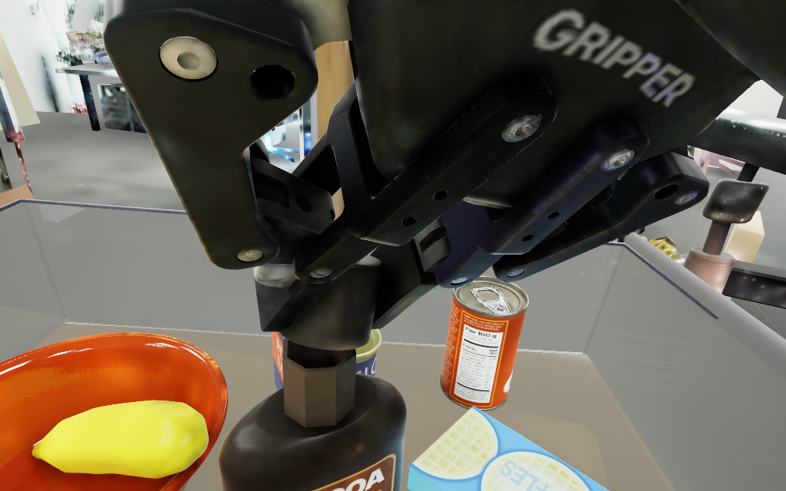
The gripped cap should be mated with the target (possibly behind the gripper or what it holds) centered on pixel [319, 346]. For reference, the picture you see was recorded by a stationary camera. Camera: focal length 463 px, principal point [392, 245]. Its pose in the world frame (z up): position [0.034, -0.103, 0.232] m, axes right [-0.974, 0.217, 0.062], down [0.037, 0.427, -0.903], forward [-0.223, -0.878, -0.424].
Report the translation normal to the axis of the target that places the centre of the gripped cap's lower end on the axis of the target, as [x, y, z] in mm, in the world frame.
[1.7, 0.6, 0.0]
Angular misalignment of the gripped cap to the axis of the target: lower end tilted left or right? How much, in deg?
Left, 9 deg
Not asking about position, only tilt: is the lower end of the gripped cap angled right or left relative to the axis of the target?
Left
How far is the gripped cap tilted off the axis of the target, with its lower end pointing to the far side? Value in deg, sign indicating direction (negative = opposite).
-17
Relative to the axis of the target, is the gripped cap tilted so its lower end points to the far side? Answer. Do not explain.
No
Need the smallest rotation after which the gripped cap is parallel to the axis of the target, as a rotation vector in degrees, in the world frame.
[-16, 11, 0]
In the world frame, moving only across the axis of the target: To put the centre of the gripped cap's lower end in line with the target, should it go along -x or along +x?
+x
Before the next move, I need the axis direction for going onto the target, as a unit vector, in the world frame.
[0.00, 0.00, -1.00]
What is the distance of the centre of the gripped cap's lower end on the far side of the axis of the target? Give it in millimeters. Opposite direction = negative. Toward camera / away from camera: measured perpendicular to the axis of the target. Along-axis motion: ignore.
0.7
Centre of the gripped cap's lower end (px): [324, 332]
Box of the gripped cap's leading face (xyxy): [277, 317, 369, 350]
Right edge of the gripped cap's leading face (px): [369, 338]
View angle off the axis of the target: 52 deg
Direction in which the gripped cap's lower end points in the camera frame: [-0.18, 0.98, 0.12]
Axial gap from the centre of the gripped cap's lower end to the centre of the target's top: 4.9 mm
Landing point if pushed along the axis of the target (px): [324, 345]
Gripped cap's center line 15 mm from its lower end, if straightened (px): [324, 293]
